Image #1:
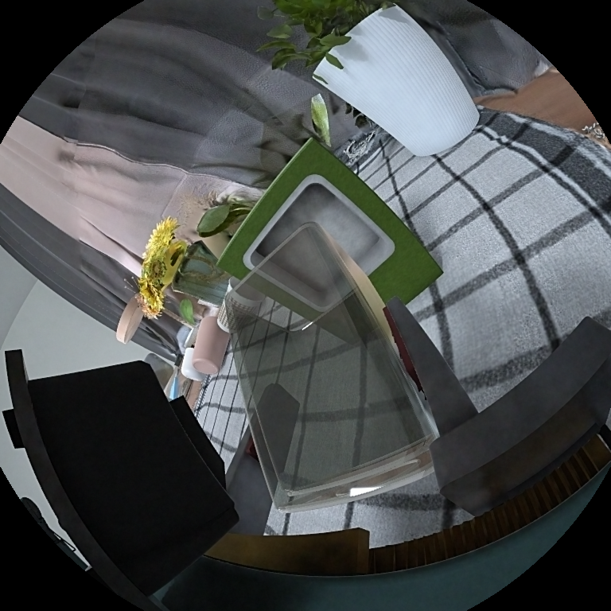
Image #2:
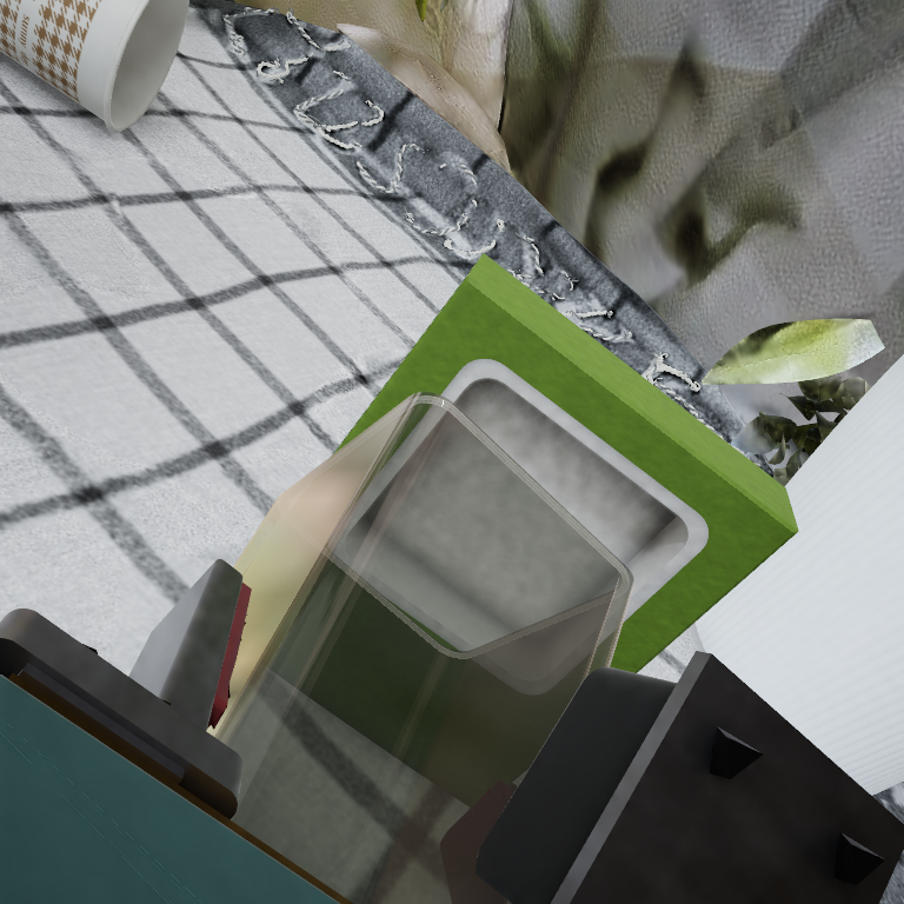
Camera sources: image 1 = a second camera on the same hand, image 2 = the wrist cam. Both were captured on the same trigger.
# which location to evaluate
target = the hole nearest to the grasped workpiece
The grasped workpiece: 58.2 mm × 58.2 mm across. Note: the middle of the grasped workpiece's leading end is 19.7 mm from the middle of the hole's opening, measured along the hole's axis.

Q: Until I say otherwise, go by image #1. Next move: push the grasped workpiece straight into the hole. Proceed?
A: No. Swing the grasped workpiece's rear end 14° to the left and 11° nearer to the camera, pivoting on its leading end. Roll it 10° anticlockwise, as seen from its rear end. Shift the grasped workpiece 11.7 mm to the right and 8.9 mm nearer to the camera. Then slide it straight in.

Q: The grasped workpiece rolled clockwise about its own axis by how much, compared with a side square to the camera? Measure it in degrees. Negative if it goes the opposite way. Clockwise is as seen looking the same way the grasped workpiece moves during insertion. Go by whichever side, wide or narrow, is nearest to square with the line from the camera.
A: -24
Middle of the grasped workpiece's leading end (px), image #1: (301, 288)
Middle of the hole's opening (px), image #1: (319, 253)
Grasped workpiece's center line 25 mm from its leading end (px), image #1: (317, 327)
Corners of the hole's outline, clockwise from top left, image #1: (313, 177), (392, 248), (323, 309), (246, 261)
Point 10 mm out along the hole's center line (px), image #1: (321, 261)
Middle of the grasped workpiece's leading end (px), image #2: (445, 541)
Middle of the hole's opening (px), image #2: (509, 540)
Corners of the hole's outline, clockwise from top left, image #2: (482, 366), (700, 532), (532, 689), (335, 548)
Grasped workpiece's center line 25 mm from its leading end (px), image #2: (401, 636)
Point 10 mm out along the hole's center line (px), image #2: (503, 564)
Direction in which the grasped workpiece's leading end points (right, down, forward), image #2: [0.32, -0.63, 0.70]
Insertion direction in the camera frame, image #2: [0.19, -0.42, 0.89]
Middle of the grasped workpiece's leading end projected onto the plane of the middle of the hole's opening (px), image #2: (462, 497)
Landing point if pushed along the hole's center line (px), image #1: (300, 268)
